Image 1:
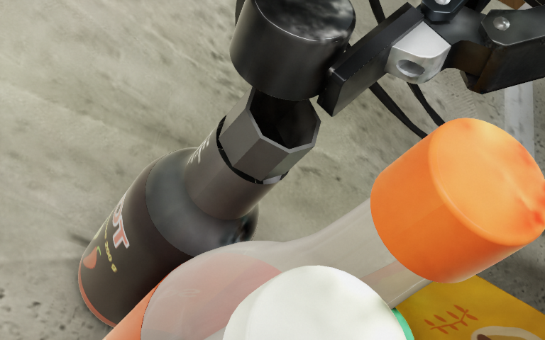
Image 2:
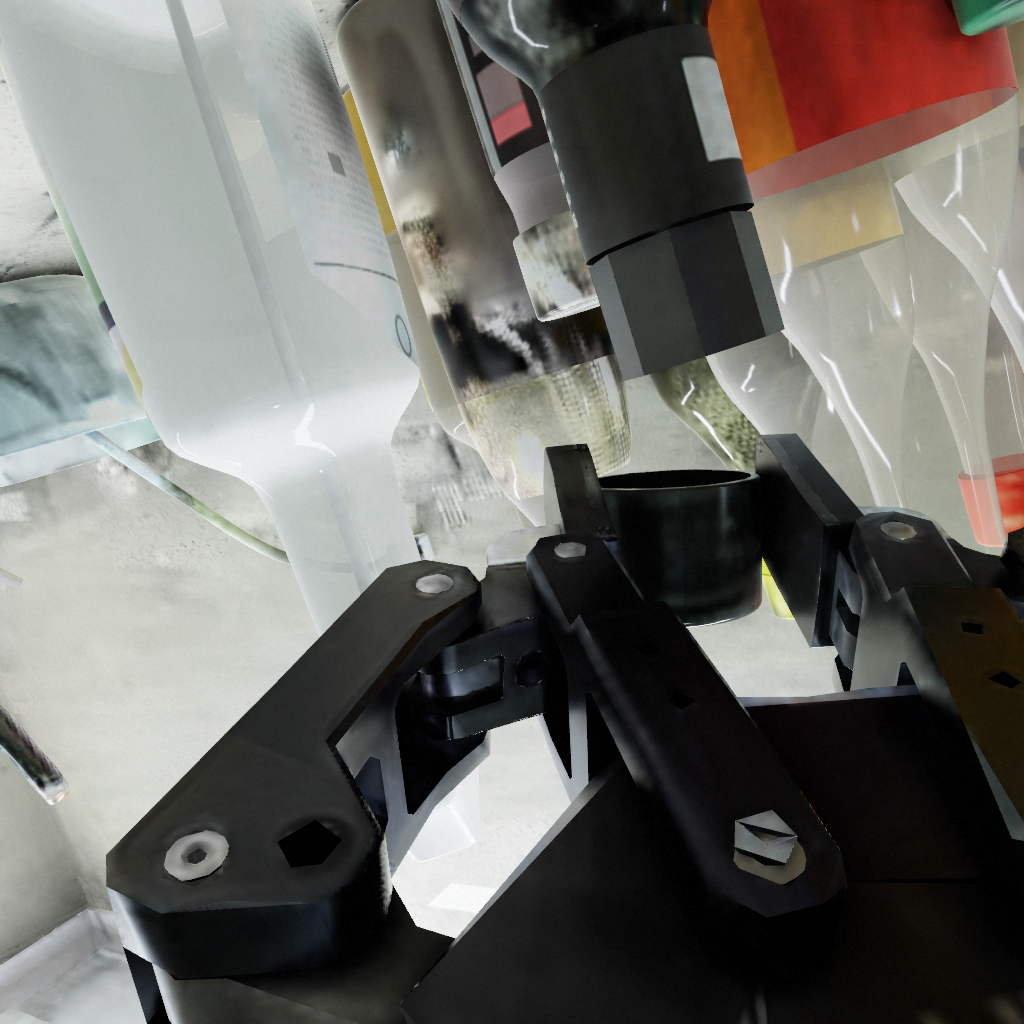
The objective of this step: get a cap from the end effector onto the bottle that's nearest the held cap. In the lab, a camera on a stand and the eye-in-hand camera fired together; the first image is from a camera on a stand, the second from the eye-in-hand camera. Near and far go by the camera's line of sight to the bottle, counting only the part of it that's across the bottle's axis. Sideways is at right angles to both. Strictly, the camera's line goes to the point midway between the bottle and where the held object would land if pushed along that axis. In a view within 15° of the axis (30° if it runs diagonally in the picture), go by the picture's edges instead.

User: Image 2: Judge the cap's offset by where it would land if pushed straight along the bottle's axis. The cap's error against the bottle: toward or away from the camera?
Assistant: Away
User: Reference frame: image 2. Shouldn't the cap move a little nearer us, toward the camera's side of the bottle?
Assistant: Yes
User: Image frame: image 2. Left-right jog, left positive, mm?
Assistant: -12.1 mm
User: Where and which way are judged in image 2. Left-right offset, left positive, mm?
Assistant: 12.1 mm
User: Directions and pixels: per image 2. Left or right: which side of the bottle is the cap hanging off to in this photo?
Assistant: left
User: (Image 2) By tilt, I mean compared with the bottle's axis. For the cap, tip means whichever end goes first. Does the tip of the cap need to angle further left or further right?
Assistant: Further left
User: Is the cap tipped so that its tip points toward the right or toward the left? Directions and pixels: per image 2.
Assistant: Its tip points toward the right.
